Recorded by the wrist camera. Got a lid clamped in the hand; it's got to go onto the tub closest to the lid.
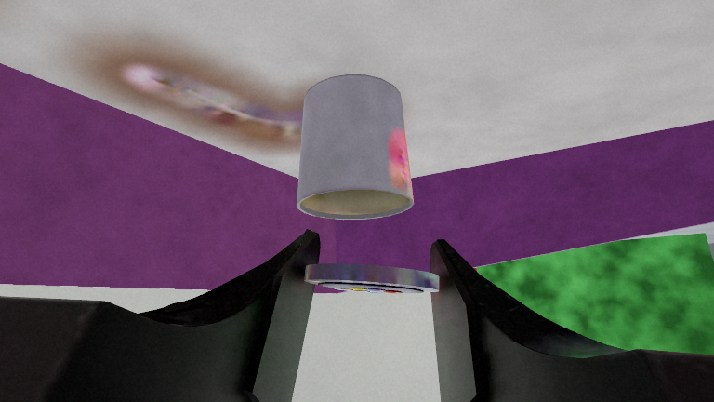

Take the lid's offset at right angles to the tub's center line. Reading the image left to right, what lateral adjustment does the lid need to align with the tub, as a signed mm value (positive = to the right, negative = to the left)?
-5.1 mm
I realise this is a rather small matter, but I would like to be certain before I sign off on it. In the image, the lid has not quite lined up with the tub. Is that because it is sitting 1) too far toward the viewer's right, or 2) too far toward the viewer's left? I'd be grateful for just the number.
1
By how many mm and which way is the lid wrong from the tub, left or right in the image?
5.1 mm right
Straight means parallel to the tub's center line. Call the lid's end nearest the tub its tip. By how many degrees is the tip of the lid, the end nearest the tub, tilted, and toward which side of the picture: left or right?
6° to the right
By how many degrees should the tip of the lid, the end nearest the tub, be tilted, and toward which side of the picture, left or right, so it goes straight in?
6° to the left
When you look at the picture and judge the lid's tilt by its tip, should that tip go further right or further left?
The tip should go further left.
